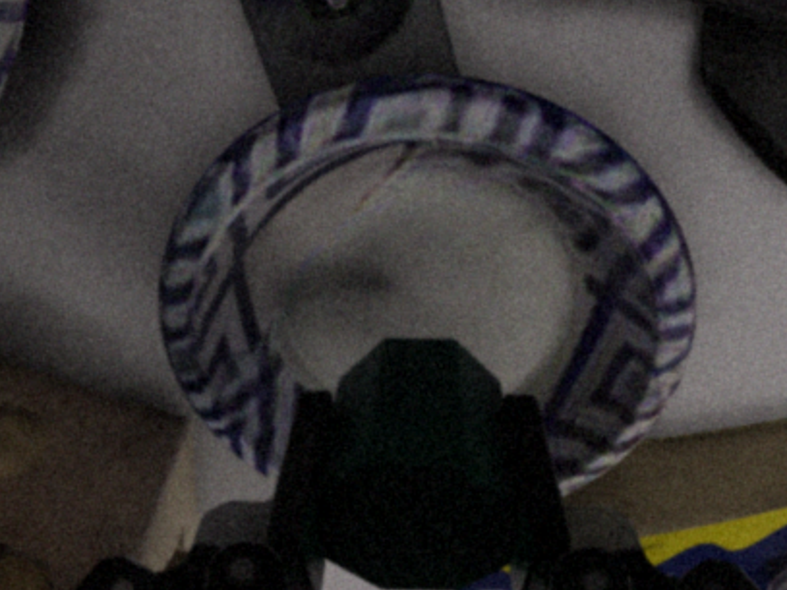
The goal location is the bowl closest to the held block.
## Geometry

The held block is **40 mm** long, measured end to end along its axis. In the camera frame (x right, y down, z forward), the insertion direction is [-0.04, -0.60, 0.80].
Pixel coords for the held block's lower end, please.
(419, 405)

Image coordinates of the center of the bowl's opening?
(424, 378)

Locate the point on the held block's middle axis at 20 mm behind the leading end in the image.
(417, 464)

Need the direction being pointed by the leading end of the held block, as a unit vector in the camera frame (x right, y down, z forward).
[-0.05, -0.49, 0.87]

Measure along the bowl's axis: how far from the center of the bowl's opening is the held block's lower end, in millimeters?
16 mm

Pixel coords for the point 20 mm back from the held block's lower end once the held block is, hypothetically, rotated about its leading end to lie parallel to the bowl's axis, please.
(417, 472)

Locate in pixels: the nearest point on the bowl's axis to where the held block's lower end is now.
(423, 423)

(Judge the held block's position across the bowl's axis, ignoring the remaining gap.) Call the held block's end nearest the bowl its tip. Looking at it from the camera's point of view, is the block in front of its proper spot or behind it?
front

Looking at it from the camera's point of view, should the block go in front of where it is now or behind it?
behind

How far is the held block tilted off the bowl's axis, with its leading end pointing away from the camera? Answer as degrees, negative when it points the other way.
+8

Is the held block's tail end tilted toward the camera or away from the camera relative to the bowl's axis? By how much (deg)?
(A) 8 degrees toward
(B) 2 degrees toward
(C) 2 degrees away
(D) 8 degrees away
A
